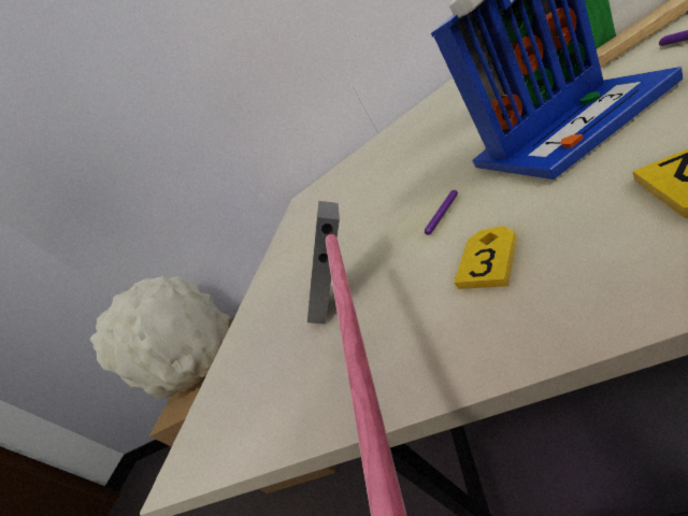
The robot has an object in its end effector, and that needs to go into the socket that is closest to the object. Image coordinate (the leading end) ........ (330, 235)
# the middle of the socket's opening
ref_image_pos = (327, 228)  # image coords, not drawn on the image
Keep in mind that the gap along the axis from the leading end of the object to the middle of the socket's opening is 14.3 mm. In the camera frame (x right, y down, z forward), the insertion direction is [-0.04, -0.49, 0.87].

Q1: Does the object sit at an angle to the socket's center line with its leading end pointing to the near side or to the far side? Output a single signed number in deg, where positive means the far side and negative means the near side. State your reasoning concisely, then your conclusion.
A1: Leading end at (330, 235)
50 mm back along its center line: (336, 267)
If it were straight, that would be at (330, 267)
The difference has a component of 0.6 px to the near side
At about 1.27 px/mm, that's 0.6 / 1.27 = 0.5 mm
Its rear end leans asin(0.5 / 50) = 1° that way, so its leading end points to the far side
Final answer: +1

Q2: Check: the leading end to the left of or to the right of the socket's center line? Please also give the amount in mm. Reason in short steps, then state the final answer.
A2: Leading end at (330, 235), socket at (327, 228)
Gap along the axis ≈ 14.3 mm
Pushed straight in, it lands at (330, 228)
Its miss has a component of 3.1 px right
Scale that way ≈ 1.16 px/mm
Offset = 3.1 / 1.16 = 2.7 mm
Final answer: 2.7 mm right

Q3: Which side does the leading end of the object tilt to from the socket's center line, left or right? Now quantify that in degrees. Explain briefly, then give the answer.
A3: Leading end at (330, 235)
50 mm back along its center line: (336, 267)
If it were straight, that would be at (330, 267)
The difference has a component of 6.2 px right
At about 1.49 px/mm, that's 6.2 / 1.49 = 4.2 mm
Its rear end leans asin(4.2 / 50) = 5° that way, so its leading end points left
Final answer: 5 degrees left
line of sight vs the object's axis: 25 degrees
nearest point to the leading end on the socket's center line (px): (327, 236)
